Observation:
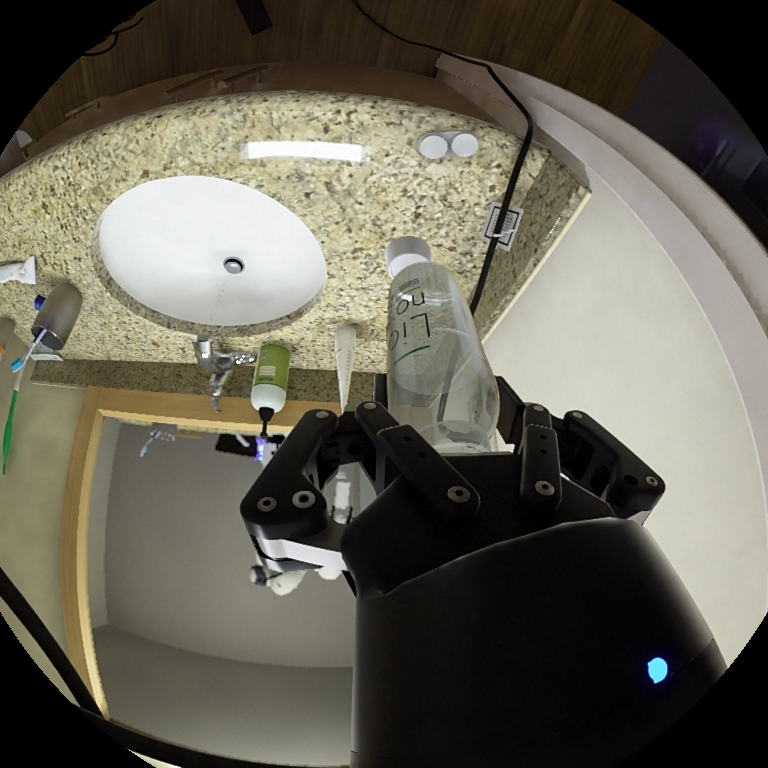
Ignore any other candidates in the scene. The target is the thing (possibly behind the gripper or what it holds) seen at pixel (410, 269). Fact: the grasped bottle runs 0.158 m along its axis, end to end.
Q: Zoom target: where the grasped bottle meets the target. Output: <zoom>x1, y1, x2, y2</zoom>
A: <zoom>350, 240, 620, 510</zoom>
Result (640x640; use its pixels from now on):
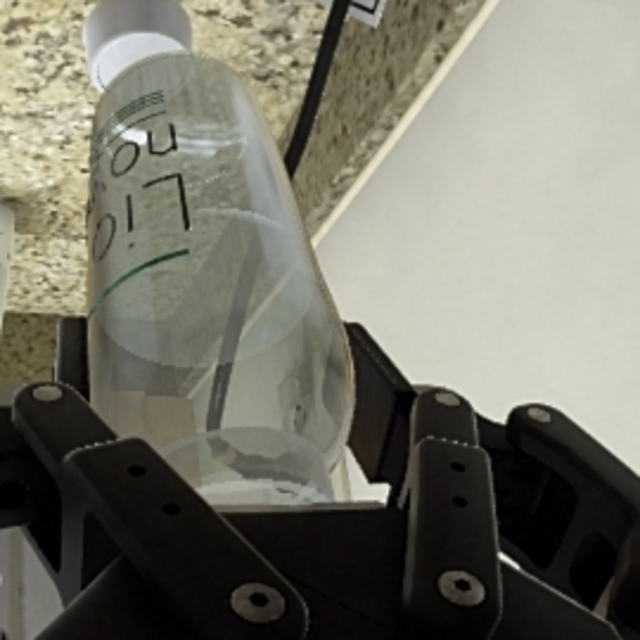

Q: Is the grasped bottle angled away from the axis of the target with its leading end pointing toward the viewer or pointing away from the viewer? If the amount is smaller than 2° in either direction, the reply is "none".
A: away

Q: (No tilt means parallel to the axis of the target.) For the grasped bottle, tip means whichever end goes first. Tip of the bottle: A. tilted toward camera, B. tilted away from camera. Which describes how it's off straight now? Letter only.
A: B

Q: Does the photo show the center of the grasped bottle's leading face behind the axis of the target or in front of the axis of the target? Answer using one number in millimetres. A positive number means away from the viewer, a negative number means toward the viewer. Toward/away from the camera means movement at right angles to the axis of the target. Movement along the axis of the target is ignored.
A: 16.4

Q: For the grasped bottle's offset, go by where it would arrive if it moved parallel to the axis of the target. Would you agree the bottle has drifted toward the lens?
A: No

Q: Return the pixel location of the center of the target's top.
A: [142, 71]

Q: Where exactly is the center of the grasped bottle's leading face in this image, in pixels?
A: [177, 122]

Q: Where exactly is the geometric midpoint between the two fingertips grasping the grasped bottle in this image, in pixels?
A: [207, 347]

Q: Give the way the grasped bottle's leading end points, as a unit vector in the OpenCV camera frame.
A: [0.01, -0.75, 0.66]

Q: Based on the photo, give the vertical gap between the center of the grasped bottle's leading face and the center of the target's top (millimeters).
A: 9.4 mm

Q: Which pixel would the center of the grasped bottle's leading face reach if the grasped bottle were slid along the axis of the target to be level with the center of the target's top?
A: [174, 102]
